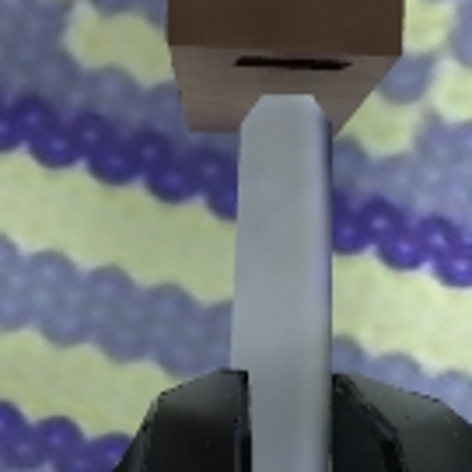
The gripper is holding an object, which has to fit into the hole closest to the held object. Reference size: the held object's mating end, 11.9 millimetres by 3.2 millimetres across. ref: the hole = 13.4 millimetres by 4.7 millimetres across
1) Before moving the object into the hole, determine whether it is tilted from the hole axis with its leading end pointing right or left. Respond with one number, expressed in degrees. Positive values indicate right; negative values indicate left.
0
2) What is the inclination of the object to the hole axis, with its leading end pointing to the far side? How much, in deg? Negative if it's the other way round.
7
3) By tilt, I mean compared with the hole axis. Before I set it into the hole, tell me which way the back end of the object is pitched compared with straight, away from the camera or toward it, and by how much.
Toward the camera by 7°
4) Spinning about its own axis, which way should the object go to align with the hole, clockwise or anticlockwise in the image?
It should go clockwise.
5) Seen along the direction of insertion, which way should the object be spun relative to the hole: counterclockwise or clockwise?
It should be spun clockwise.
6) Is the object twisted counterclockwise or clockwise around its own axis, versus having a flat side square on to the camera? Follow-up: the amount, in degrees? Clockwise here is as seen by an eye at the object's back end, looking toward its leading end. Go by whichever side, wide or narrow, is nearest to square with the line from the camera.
7 degrees counterclockwise
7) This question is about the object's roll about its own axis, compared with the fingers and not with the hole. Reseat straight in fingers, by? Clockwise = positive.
+11°
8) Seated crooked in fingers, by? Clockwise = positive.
-11°
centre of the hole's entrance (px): x=292, y=63
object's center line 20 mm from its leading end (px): x=282, y=266
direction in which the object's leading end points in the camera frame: [0.03, -1.00, 0.09]
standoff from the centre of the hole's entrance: 0.003 m
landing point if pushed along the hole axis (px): x=288, y=70
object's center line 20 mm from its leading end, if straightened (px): x=282, y=267
